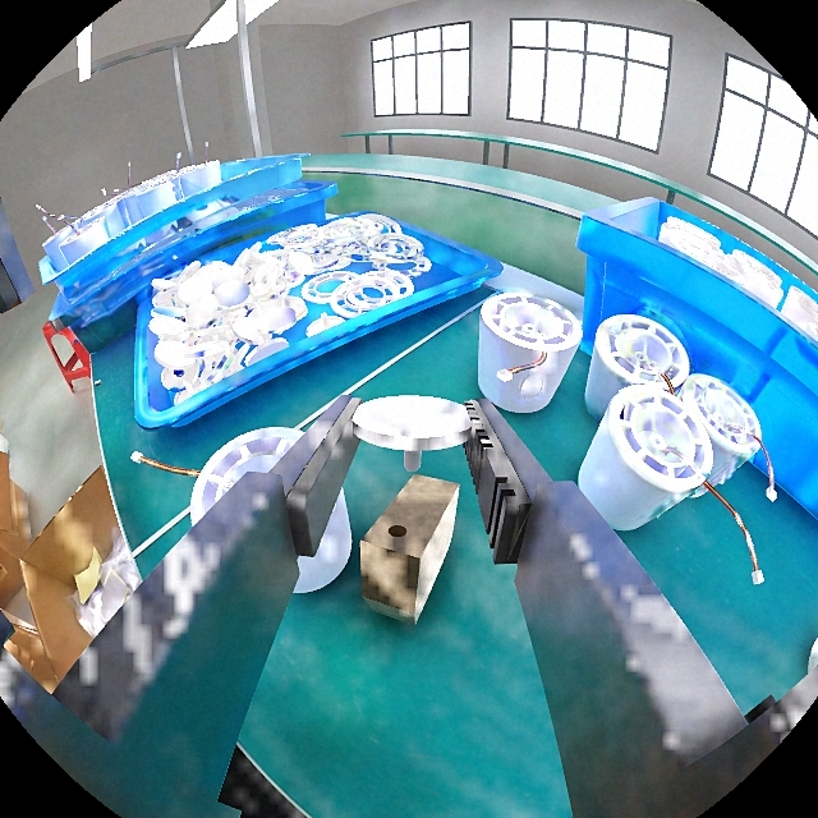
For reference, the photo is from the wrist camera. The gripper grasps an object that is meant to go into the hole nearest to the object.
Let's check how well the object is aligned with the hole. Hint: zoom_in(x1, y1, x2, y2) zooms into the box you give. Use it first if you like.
zoom_in(300, 370, 500, 570)
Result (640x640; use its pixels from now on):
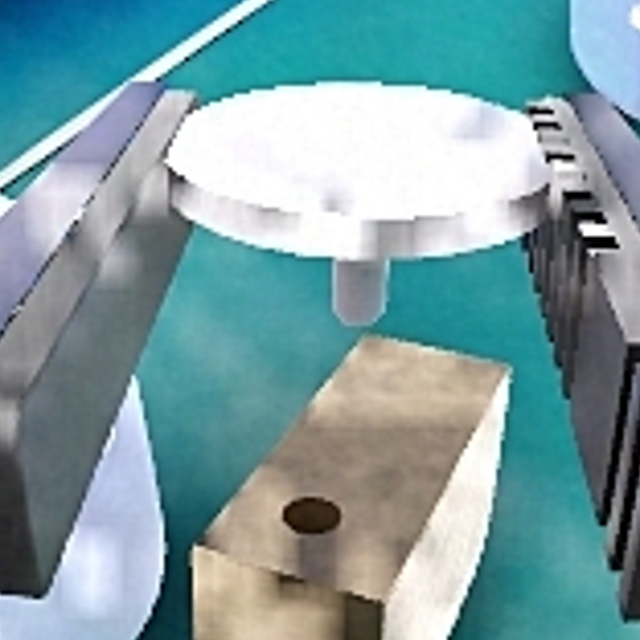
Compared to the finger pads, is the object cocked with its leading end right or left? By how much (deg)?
0°
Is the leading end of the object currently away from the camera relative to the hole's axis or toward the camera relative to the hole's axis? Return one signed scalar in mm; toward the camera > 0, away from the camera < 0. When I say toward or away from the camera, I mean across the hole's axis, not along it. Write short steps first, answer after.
Leading end at (358, 318), hole at (311, 515)
Gap along the axis ≈ 22.3 mm
Pushed straight in, it lands at (344, 519)
Its miss has a component of 1.8 px toward the camera
Scale that way ≈ 6.38 px/mm
Offset = 1.8 / 6.38 = 0.3 mm
Final answer: 0.3
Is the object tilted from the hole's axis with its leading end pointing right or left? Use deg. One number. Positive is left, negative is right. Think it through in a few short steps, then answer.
Leading end at (358, 318)
10 mm back along its center line: (361, 211)
If it were straight, that would be at (365, 211)
The difference has a component of 3.6 px left
At about 12.16 px/mm, that's 3.6 / 12.16 = 0.3 mm
Its tail end leans asin(0.3 / 10) = 2° that way, so its leading end points right
Final answer: -2
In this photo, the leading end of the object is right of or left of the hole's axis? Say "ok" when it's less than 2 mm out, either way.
right
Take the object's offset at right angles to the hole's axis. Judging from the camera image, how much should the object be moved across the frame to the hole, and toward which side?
3.2 mm toward the left
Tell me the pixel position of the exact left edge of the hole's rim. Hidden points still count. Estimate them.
(281, 513)
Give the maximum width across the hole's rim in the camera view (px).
62 px
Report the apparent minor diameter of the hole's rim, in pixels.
37 px
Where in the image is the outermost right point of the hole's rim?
(342, 517)
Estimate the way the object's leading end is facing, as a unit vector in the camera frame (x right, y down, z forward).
[-0.02, 0.95, 0.30]
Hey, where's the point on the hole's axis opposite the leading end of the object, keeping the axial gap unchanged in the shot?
(321, 314)
